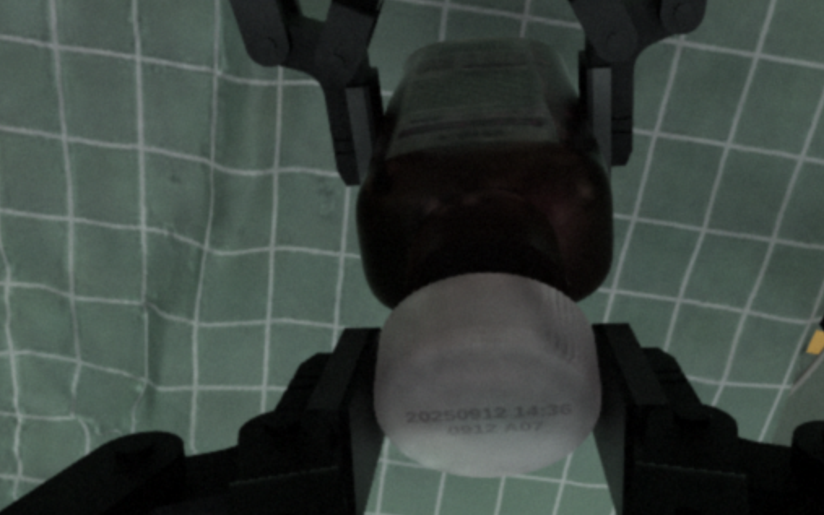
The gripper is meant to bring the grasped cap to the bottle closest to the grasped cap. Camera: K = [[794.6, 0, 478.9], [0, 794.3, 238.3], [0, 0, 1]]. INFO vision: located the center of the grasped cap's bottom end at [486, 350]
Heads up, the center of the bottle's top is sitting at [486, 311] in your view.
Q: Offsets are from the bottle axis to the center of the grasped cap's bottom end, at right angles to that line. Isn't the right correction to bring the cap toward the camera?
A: Yes
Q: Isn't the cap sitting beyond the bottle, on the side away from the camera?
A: Yes
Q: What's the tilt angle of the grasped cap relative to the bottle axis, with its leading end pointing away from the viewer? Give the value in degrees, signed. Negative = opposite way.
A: -14
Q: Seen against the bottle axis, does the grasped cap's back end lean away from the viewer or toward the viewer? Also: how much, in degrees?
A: 14° away
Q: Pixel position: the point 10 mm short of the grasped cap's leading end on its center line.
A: [487, 391]
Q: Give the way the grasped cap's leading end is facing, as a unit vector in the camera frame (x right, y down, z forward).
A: [-0.01, -0.65, 0.76]
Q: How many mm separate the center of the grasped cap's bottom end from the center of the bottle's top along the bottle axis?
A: 9.3 mm
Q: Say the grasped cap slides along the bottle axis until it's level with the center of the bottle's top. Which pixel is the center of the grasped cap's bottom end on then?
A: [486, 324]
